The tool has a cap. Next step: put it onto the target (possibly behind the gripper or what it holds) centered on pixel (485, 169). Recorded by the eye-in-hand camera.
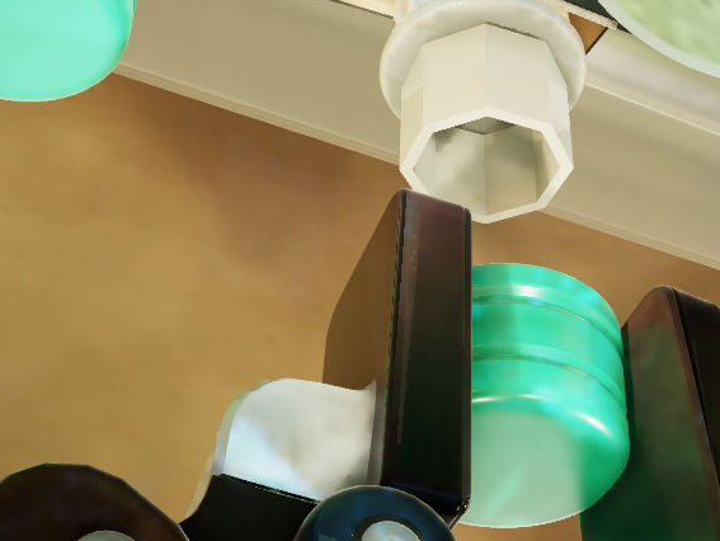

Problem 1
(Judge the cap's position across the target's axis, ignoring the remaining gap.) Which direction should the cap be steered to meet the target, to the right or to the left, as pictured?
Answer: It should be steered to the left.
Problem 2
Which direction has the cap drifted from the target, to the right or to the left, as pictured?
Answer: It has drifted to the right.
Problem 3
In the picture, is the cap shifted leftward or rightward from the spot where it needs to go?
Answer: It's shifted rightward.
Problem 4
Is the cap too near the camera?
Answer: No
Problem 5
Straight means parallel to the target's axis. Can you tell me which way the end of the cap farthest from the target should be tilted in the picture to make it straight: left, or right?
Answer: Right
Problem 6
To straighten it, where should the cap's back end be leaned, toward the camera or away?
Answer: It should be leaned away from the camera.
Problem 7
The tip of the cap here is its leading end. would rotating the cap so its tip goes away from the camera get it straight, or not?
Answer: no
